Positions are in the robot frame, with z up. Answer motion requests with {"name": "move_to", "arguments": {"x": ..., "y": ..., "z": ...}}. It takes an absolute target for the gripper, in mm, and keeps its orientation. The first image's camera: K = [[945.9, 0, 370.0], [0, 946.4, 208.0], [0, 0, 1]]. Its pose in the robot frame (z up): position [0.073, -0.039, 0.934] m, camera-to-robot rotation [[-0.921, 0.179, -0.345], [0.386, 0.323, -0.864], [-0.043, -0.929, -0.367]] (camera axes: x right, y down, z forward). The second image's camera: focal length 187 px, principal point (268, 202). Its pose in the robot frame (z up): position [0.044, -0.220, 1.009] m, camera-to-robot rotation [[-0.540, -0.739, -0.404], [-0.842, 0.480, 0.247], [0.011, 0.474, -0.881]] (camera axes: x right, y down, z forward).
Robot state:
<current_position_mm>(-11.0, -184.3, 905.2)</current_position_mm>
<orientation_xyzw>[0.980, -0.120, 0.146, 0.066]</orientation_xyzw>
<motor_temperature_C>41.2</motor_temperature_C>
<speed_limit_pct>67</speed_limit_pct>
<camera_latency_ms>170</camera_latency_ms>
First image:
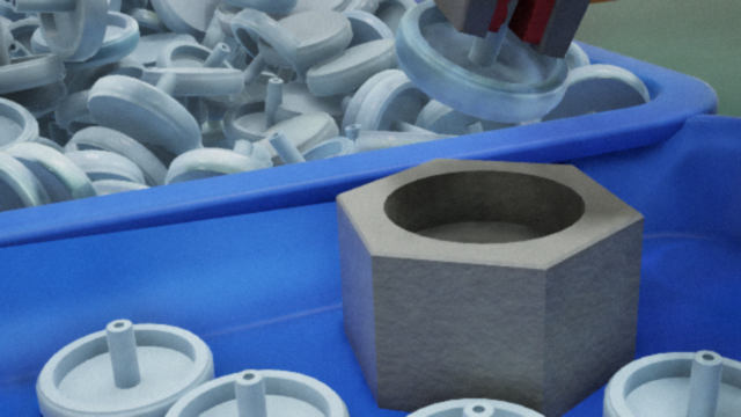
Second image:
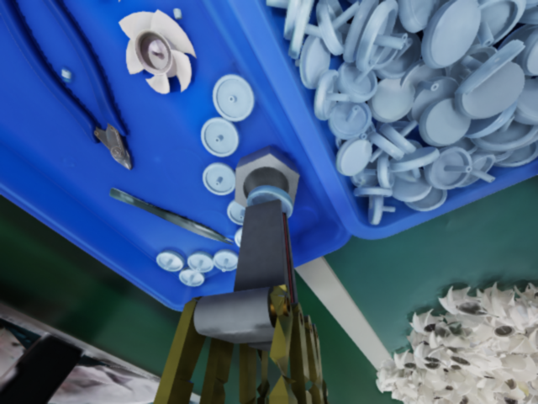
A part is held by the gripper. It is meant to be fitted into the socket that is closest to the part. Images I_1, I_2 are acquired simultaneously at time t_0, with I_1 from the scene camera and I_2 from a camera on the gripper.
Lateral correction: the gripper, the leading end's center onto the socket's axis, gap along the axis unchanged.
{"name": "move_to", "arguments": {"x": -10.5, "y": -180.6, "z": 905.2}}
